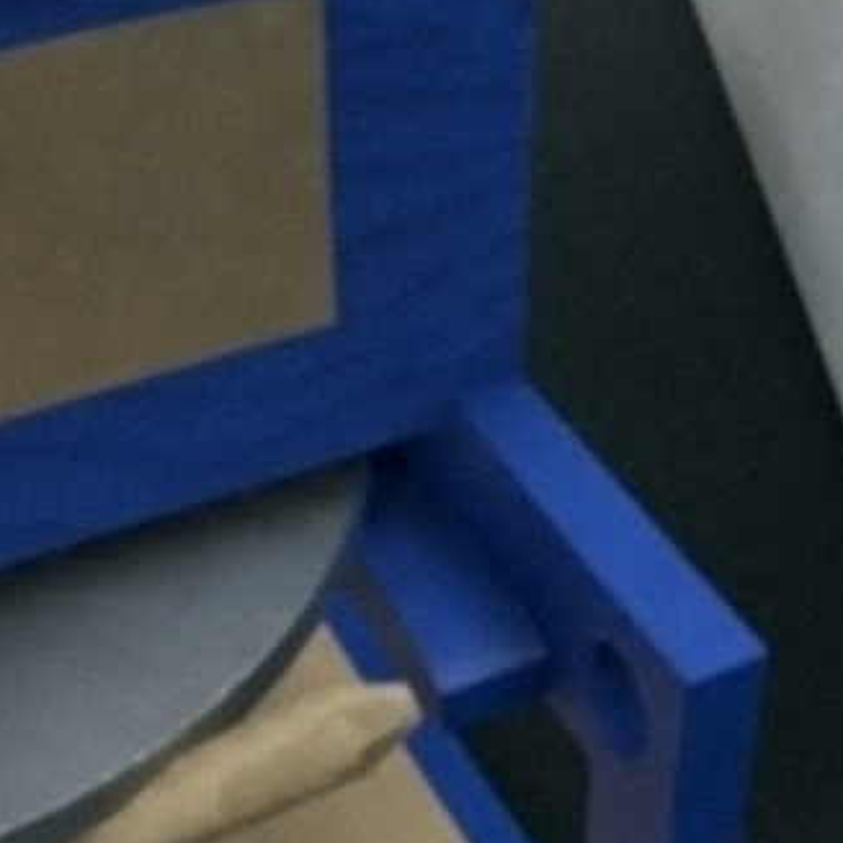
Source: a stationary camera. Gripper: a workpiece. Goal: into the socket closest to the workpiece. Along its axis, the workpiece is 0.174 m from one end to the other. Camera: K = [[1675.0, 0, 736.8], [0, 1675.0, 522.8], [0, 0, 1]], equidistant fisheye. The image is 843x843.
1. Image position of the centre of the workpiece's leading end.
[415, 701]

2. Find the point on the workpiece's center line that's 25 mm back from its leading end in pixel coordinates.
[152, 817]

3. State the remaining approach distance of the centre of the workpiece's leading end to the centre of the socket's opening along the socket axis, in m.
0.0159 m

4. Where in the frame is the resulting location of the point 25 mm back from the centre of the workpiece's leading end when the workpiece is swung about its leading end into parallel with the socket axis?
[142, 804]

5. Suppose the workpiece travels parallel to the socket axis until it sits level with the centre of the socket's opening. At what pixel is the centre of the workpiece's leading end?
[576, 640]

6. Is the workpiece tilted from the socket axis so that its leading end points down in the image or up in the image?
Up

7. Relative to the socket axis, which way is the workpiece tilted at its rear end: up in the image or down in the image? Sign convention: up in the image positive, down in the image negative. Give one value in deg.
-3

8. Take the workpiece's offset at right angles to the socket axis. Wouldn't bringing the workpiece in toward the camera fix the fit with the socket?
Yes

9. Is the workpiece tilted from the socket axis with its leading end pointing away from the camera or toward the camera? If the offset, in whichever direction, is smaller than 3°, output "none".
Toward

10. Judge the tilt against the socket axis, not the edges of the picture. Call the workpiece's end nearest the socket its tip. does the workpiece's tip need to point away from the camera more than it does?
yes
